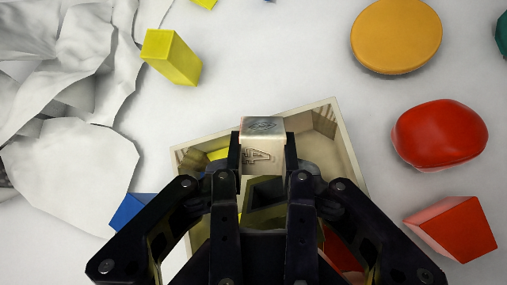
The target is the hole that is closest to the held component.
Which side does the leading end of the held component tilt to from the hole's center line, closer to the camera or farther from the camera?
farther
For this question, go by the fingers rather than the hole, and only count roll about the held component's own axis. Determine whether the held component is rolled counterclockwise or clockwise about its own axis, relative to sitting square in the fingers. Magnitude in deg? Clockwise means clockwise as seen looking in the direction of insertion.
0.7 degrees counterclockwise
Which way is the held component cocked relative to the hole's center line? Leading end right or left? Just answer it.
left
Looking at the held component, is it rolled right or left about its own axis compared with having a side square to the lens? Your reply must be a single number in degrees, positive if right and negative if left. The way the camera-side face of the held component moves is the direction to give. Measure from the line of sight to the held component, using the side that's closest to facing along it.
1.5
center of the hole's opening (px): (272, 191)
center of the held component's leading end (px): (261, 162)
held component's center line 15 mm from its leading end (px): (261, 144)
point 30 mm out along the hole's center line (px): (259, 156)
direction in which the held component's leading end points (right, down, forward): [0.00, 0.85, 0.52]
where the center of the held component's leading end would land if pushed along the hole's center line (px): (273, 192)
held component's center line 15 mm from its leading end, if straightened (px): (254, 144)
